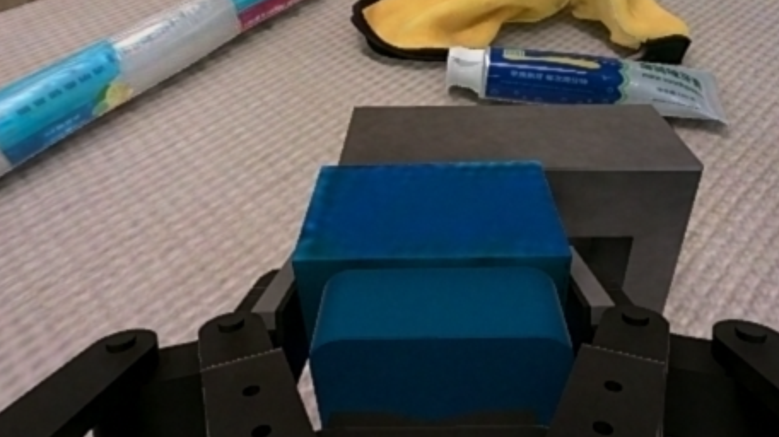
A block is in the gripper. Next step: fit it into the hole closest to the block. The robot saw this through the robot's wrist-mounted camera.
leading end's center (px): (432, 248)
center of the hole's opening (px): (523, 310)
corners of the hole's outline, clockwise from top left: (430, 237), (633, 236), (603, 373), (431, 373)
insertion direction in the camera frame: [0.01, -0.46, 0.89]
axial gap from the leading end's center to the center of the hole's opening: 4.1 mm
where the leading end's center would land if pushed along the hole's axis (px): (432, 239)

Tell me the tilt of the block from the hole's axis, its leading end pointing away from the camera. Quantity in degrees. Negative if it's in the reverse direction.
-1

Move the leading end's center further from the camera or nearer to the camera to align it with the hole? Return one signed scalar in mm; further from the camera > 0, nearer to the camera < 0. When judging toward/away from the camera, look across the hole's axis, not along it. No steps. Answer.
36.0

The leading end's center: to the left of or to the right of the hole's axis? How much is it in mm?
left, 27.4 mm

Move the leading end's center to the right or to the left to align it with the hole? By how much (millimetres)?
right, 27.4 mm

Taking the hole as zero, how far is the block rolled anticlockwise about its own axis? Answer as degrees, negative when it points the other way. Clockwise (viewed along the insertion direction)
1

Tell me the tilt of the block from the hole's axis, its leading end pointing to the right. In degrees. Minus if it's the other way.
0
